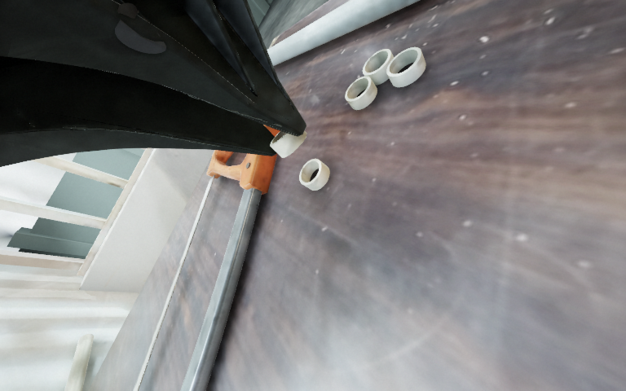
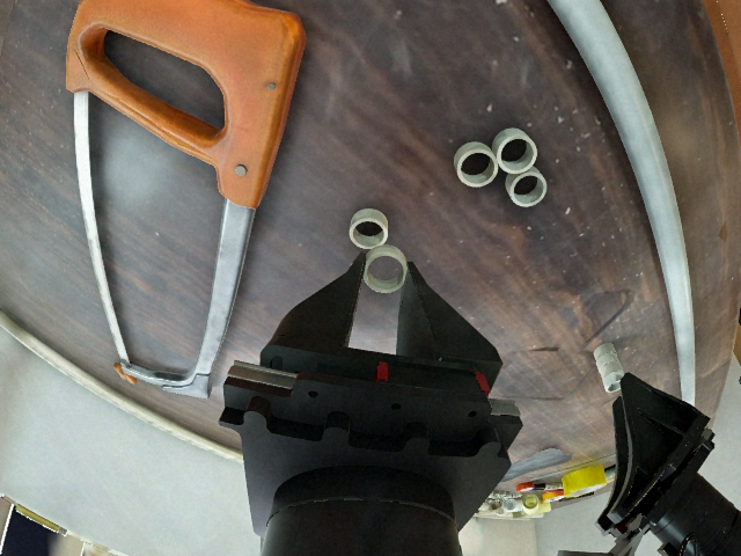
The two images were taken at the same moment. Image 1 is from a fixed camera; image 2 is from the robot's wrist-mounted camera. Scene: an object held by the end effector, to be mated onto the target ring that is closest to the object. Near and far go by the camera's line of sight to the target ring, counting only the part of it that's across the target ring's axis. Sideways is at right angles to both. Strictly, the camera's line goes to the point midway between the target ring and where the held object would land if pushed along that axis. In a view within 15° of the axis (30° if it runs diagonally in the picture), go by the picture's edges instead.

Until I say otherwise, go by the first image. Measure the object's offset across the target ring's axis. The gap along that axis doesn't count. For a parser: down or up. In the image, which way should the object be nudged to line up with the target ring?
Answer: down
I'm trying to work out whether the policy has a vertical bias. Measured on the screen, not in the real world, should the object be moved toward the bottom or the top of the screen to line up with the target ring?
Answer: Bottom
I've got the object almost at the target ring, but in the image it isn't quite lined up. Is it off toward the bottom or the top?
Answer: top
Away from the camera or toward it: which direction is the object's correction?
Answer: Away from the camera.
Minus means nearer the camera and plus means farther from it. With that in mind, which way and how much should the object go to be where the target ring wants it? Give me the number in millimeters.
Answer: +4.7 mm
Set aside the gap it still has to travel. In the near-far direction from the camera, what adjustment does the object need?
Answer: Move it farther from the camera.
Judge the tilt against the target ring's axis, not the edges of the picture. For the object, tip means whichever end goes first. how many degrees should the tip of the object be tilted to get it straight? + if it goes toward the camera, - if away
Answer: -15°
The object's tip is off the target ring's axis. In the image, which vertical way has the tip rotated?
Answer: Down
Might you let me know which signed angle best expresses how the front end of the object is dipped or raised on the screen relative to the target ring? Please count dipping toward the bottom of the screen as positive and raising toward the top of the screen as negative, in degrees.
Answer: +10°
